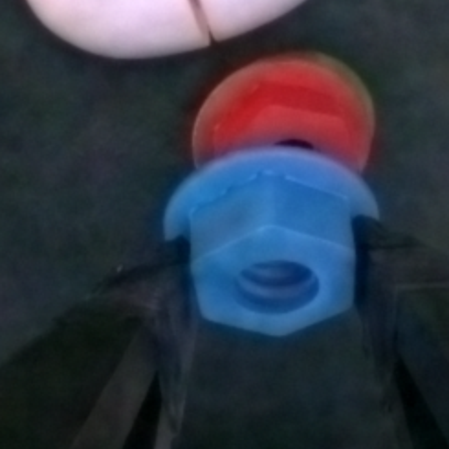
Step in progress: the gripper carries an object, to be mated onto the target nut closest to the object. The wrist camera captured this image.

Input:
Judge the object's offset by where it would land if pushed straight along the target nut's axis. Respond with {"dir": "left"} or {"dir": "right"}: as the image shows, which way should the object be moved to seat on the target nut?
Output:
{"dir": "right"}
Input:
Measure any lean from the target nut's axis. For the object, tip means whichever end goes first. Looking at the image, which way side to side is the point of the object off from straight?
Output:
Right
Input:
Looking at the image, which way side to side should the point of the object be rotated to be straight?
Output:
Left
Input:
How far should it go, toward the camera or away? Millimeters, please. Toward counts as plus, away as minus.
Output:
+1.1 mm
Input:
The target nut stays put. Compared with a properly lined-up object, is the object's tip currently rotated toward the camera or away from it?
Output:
The tip is rotated 14° toward the camera.
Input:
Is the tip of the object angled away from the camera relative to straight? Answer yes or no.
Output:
no
